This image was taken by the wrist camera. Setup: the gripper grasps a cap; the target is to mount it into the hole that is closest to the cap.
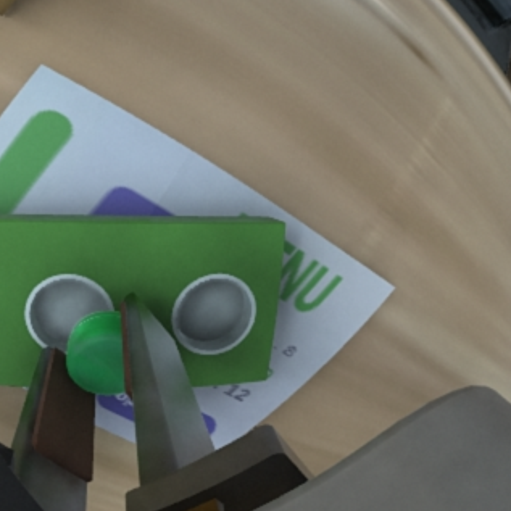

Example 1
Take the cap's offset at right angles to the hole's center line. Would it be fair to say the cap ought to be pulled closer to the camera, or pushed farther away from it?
pulled
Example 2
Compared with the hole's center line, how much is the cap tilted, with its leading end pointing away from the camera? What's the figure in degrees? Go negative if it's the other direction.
-10.4
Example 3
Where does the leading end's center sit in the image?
[107, 342]
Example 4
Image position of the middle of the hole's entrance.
[69, 317]
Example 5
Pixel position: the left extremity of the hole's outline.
[29, 312]
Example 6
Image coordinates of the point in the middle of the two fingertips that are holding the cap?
[107, 347]
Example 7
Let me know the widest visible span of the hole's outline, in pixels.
81
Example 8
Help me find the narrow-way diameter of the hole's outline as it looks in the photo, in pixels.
73
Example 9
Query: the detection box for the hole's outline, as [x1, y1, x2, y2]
[29, 279, 110, 353]
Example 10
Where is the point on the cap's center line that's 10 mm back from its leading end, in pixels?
[108, 358]
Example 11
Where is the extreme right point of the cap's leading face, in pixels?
[145, 344]
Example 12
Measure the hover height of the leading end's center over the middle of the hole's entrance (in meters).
0.0034
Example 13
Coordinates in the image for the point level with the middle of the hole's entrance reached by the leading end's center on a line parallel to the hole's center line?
[107, 338]
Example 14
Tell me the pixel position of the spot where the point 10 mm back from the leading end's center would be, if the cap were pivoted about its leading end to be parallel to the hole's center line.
[107, 354]
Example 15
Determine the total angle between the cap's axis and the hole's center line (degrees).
10.6
